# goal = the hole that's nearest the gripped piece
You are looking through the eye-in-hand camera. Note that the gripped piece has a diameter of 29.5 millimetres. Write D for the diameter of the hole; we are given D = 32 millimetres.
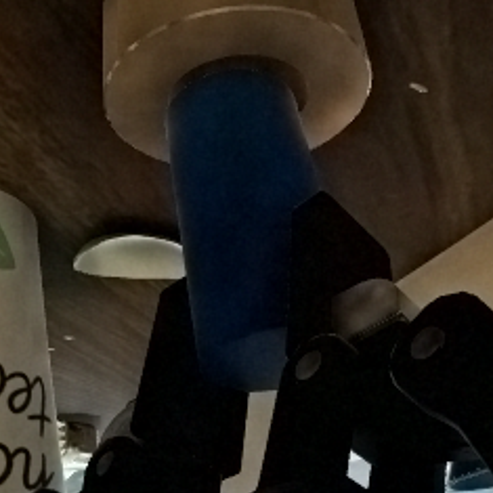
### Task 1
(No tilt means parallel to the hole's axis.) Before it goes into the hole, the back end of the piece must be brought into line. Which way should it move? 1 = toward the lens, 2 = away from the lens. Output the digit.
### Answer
2

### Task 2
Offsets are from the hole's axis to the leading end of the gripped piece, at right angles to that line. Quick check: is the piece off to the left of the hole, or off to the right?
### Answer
It's off to the left.

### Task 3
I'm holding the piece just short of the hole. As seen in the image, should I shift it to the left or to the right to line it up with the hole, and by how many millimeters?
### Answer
To the right, 2 mm

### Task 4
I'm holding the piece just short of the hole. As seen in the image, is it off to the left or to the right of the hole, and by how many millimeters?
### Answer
To the left, 2 mm

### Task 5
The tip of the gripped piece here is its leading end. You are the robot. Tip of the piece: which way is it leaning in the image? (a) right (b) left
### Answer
b
